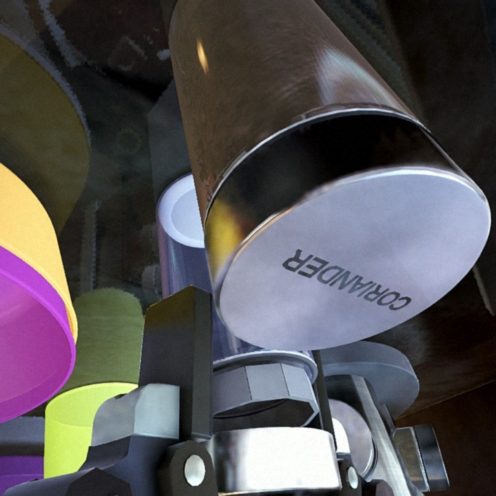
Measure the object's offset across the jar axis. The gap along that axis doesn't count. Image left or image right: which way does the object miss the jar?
Image left
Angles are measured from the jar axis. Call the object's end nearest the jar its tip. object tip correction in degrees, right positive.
-7.4
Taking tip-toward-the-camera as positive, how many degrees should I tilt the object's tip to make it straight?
-5.7 degrees
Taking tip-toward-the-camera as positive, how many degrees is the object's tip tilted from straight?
5.7 degrees
